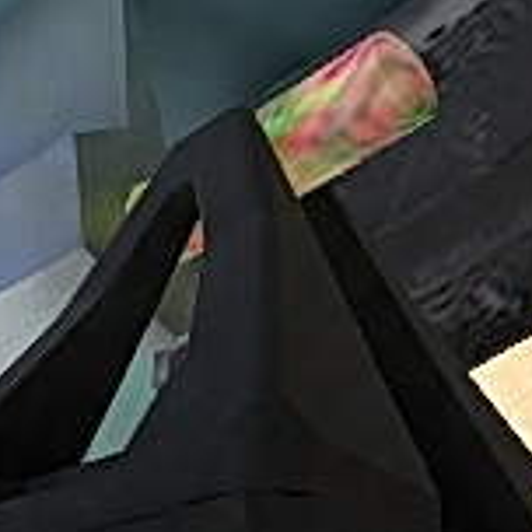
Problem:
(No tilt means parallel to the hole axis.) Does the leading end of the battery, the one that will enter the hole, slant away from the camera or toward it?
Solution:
away
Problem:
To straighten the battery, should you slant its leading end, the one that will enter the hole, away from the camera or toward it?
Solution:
toward
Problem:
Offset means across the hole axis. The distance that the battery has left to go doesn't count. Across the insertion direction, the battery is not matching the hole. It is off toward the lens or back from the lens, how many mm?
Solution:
Toward the lens, 4 mm.
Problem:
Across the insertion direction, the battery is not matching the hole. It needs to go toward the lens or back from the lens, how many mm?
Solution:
Back from the lens, 4 mm.
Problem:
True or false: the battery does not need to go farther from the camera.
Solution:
False
